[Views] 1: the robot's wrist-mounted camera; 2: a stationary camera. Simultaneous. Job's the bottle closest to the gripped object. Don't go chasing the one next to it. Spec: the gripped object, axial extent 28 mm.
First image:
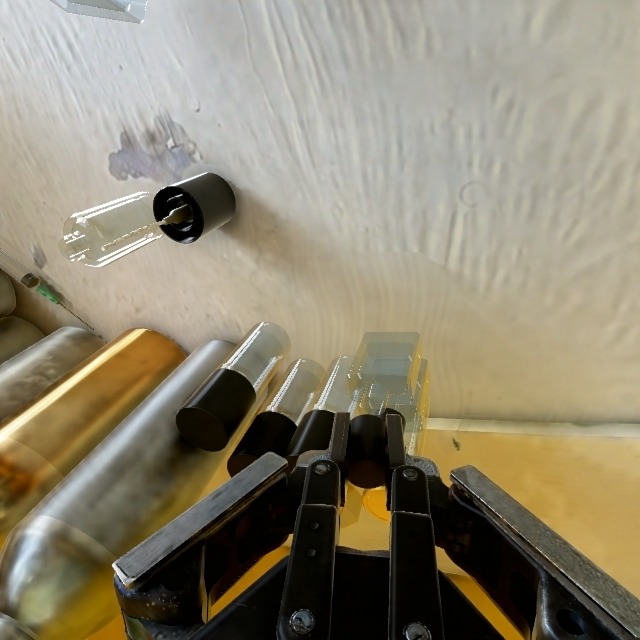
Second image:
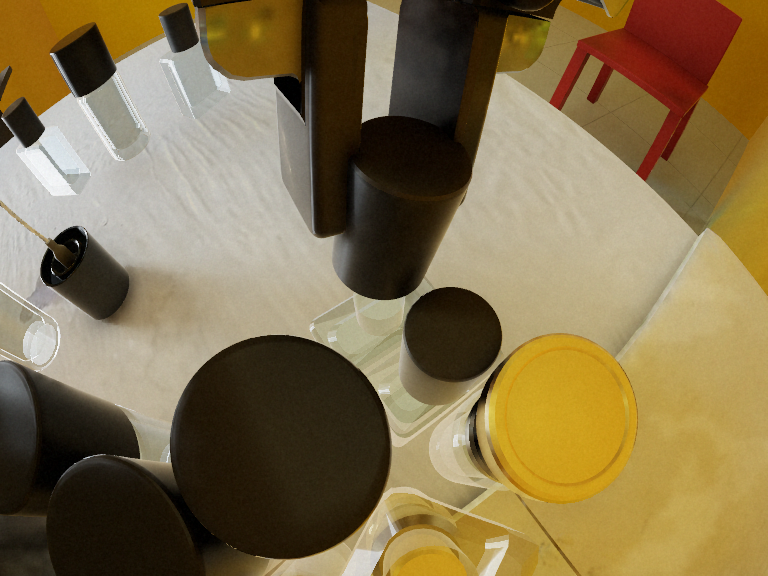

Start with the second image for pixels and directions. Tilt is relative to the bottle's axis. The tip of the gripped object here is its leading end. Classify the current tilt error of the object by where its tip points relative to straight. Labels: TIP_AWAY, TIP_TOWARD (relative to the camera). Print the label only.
TIP_TOWARD

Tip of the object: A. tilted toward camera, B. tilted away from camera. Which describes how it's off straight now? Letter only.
A

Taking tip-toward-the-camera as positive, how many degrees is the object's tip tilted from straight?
4 degrees

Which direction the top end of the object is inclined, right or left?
It is inclined to the right.
